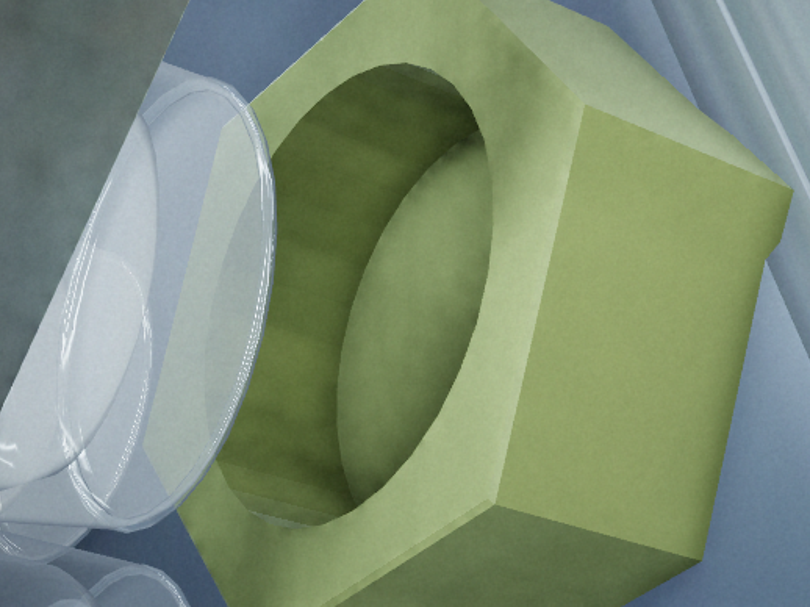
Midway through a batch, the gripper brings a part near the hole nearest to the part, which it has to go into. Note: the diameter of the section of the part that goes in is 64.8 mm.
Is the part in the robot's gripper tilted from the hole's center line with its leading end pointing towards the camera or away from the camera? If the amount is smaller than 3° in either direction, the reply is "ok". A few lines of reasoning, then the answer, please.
If it were straight, the part would be seen about 61° from end-on
It's seen about 65° from end-on
Its rear end leans 65 - 61 = 4° away from the camera, so its leading end points towards the camera
Final answer: Towards
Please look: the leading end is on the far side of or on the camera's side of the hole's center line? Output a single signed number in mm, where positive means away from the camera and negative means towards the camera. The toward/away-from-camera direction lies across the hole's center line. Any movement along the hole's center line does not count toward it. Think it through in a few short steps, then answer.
Leading end at (171, 305), hole at (338, 291)
Gap along the axis ≈ 20.5 mm
Pushed straight in, it lands at (294, 343)
Its miss has a component of 26.3 px away from the camera
Scale that way ≈ 3.84 px/mm
Offset = 26.3 / 3.84 = 6.8 mm
Final answer: 6.8
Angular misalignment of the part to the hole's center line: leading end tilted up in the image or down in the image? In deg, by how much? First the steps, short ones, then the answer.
Leading end at (171, 305)
10 mm back along its center line: (104, 290)
If it were straight, that would be at (107, 286)
The difference has a component of 5.9 px down in the image
At about 7.55 px/mm, that's 5.9 / 7.55 = 0.8 mm
Its rear end leans asin(0.8 / 10) = 5° that way, so its leading end points up in the image
Final answer: 5° up
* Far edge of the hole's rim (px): (223, 257)
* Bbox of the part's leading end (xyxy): [72, 84, 285, 531]
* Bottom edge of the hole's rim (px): (265, 522)
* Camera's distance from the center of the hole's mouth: 32.2 cm
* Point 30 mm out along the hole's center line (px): (154, 231)
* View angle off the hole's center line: 57°
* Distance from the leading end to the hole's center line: 11.0 mm
